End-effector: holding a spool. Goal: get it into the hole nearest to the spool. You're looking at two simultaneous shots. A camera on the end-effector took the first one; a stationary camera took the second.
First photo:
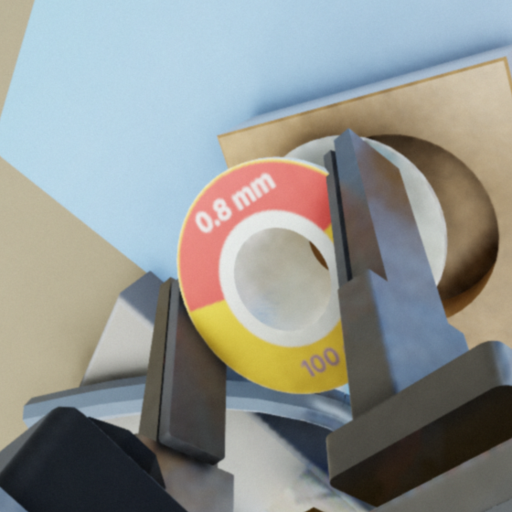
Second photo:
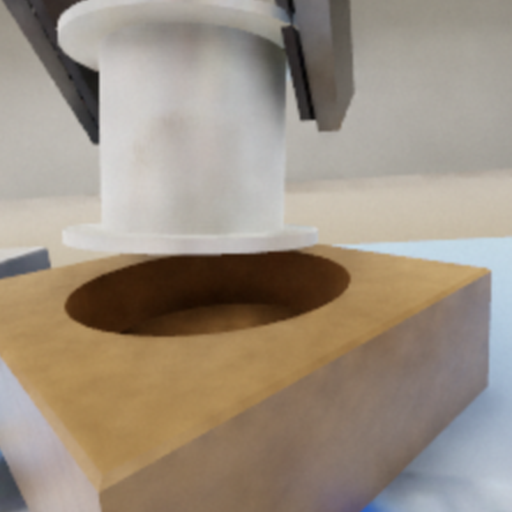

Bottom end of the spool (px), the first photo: [347, 236]
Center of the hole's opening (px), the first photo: [395, 234]
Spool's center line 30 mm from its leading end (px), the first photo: [297, 269]
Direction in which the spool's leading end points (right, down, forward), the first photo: [0.40, -0.24, 0.88]
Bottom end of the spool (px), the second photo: [195, 238]
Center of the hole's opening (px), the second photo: [211, 279]
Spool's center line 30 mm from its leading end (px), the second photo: [195, 89]
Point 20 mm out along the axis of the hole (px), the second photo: [202, 171]
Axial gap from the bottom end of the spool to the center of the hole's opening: 6.2 mm
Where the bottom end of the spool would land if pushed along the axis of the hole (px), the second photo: [198, 267]
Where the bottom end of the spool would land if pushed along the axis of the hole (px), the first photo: [354, 228]

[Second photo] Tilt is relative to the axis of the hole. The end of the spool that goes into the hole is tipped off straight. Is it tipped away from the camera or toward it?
toward

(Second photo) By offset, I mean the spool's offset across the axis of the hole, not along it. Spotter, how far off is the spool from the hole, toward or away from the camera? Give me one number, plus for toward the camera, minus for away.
-10.2 mm

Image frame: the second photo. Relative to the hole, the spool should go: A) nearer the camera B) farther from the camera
A

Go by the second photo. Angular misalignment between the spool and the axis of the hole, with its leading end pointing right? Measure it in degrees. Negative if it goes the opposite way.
-5

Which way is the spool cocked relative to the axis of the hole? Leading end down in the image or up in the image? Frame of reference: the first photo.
Down
